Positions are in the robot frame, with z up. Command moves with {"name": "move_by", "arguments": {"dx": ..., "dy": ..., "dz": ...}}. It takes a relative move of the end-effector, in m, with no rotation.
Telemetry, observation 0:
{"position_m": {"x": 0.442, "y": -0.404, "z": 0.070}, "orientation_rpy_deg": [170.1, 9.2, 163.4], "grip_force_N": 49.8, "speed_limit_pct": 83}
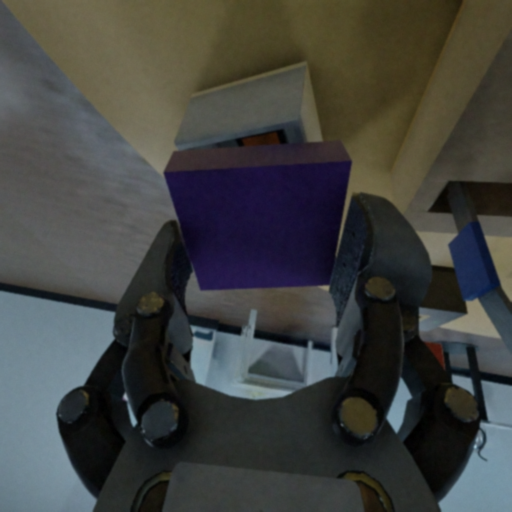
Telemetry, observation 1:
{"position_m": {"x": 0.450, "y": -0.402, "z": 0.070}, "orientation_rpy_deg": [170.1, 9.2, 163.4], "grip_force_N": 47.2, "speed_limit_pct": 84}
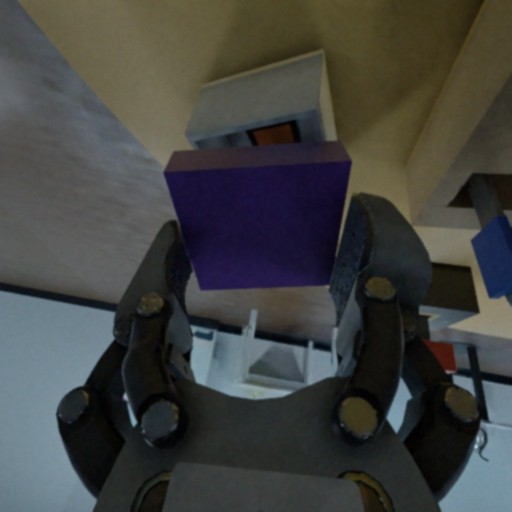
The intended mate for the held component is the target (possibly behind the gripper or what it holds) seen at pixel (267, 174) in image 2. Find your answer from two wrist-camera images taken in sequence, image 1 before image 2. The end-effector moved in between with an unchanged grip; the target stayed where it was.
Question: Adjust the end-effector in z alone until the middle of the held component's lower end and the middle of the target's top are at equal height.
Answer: {"name": "move_by", "arguments": {"dx": 0.000, "dy": 0.000, "dz": -0.018}}
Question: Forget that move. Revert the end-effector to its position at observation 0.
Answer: {"name": "move_by", "arguments": {"dx": -0.008, "dy": -0.002, "dz": 0.000}}
